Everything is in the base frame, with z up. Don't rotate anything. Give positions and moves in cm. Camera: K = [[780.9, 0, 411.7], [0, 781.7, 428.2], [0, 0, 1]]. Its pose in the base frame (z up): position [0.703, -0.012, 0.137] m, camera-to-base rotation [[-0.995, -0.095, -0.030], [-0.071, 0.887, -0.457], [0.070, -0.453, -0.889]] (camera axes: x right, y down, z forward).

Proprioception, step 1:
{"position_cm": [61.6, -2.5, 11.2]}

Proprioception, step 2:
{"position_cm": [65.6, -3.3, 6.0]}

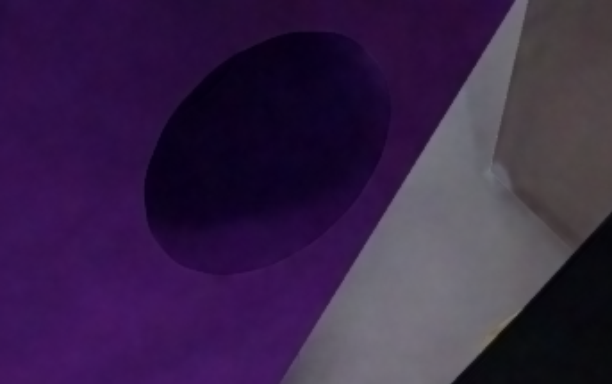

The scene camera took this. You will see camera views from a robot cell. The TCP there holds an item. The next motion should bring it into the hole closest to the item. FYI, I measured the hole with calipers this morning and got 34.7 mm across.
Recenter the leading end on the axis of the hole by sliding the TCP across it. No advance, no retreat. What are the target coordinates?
[66.4, -2.7, 6.7]

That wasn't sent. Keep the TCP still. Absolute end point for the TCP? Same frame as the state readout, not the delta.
[65.6, -3.3, 6.0]
